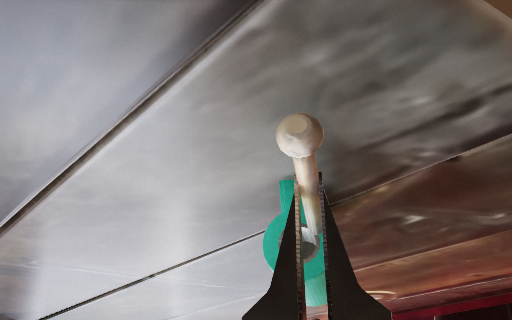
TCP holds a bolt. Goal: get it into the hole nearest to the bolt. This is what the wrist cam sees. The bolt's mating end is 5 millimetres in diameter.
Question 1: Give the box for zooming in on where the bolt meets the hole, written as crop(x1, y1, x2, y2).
crop(260, 150, 400, 290)
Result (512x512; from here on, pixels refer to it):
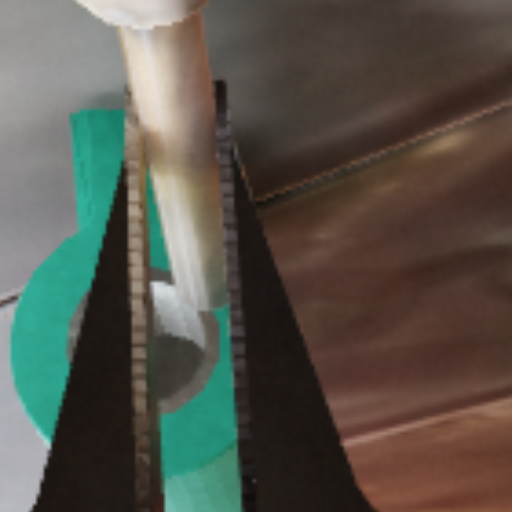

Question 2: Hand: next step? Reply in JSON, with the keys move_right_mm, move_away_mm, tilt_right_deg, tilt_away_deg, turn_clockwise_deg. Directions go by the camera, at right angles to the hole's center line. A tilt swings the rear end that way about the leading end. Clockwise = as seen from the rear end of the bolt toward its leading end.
{"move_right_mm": -6.2, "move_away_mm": -1.5, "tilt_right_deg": -2, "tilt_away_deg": -3, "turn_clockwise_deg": 0}

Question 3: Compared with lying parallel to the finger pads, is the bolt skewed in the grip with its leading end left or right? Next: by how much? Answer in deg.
2° right

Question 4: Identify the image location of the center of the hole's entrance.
[143, 341]

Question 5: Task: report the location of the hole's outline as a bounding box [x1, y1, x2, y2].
[80, 279, 205, 403]

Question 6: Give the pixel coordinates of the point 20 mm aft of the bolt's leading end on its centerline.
[187, 175]

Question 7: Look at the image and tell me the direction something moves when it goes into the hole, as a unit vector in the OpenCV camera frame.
[0.19, 0.41, 0.89]

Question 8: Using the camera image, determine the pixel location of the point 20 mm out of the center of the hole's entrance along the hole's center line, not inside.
[108, 259]

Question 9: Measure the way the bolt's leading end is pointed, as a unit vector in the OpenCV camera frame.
[0.16, 0.47, 0.87]

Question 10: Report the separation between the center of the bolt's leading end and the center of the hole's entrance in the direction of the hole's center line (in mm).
4

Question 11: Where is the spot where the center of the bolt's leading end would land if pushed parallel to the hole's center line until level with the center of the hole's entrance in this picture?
[211, 297]
